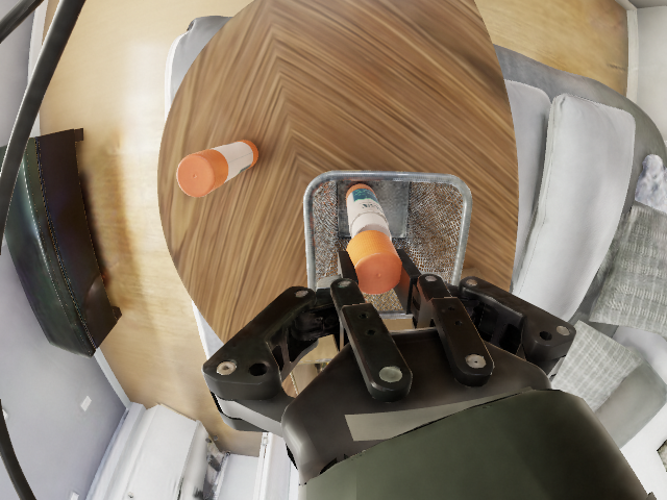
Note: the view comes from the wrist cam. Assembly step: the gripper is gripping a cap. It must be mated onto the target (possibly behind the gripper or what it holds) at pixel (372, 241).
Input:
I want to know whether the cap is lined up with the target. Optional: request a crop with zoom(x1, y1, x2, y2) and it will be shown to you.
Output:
zoom(300, 210, 410, 320)
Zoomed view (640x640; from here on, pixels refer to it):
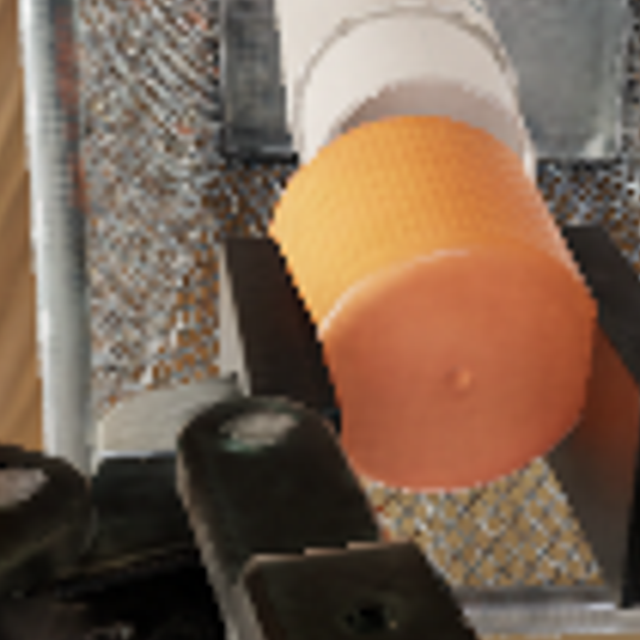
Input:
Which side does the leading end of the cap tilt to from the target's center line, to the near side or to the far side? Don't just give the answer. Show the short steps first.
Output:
Leading end at (406, 239)
20 mm back along its center line: (447, 351)
If it were straight, that would be at (429, 336)
The difference has a component of 19.8 px to the far side
At about 9.65 px/mm, that's 19.8 / 9.65 = 2.1 mm
Its back end leans asin(2.1 / 20) = 6° that way, so its leading end points to the near side
Answer: Near side
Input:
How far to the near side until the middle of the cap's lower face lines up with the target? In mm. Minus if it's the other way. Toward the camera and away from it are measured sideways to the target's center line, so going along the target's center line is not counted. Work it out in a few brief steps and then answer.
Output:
Leading end at (406, 239), target at (424, 182)
Gap along the axis ≈ 10.6 mm
Pushed straight on, it lands at (395, 195)
Its miss has a component of 5.1 px to the far side
Scale that way ≈ 8.63 px/mm
Offset = 5.1 / 8.63 = 0.6 mm
Answer: 0.6
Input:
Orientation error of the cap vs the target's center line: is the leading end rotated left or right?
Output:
Left
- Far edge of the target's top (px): (449, 280)
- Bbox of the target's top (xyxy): [312, 75, 536, 281]
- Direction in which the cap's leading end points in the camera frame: [-0.08, -0.50, 0.86]
